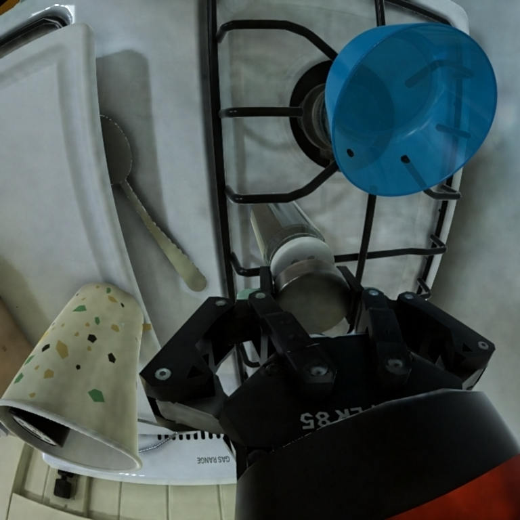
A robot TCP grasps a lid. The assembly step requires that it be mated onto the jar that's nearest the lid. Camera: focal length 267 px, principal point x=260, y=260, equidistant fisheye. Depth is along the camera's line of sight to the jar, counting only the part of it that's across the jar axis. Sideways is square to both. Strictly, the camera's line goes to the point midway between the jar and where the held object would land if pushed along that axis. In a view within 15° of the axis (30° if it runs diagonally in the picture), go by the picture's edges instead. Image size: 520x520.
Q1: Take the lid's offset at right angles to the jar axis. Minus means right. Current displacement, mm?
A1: 3.5 mm
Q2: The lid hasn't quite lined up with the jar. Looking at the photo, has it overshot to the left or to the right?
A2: It has overshot to the left.
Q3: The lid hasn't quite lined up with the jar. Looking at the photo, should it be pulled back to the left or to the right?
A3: It should be pulled back to the right.
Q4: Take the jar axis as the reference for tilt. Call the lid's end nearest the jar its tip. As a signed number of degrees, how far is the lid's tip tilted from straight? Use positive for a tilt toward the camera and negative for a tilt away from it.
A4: -6°
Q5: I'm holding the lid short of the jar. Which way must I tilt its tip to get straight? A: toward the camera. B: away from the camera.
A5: A
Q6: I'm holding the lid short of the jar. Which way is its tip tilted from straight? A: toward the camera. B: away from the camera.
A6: B
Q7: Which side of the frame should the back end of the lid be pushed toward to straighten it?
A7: Right
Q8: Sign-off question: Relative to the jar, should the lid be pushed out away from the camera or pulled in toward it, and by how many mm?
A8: In toward the camera, 7.6 mm
